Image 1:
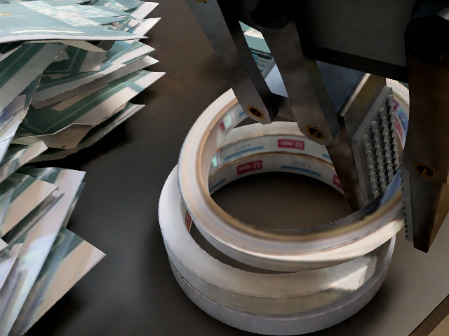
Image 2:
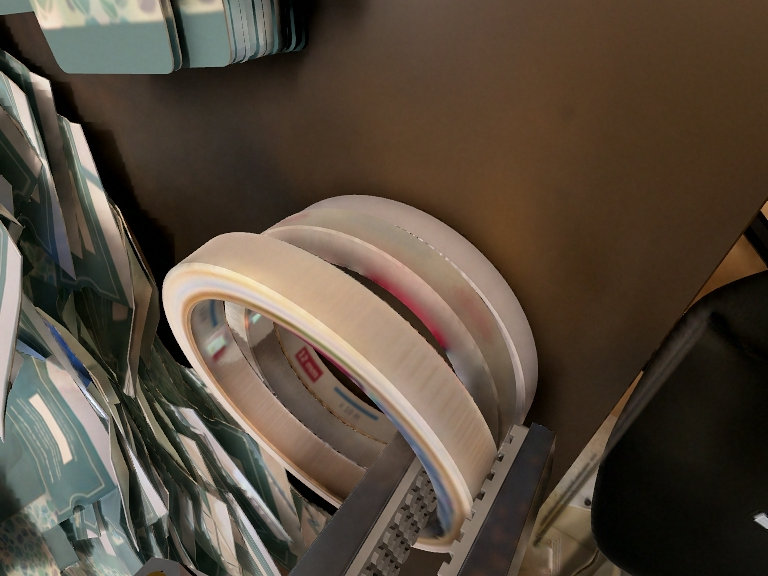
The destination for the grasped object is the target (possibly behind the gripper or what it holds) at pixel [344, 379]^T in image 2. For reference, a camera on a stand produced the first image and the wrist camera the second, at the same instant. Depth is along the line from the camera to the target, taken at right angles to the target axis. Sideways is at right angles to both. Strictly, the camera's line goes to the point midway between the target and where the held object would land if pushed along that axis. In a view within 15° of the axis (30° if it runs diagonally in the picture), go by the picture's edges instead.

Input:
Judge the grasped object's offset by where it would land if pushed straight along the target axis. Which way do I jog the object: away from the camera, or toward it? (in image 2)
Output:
away

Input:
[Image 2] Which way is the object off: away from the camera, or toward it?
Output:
toward

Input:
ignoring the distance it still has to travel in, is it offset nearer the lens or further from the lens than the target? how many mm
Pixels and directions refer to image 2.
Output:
nearer the lens, 11.4 mm

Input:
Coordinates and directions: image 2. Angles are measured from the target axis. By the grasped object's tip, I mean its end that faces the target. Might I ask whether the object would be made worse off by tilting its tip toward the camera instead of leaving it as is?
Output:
Yes
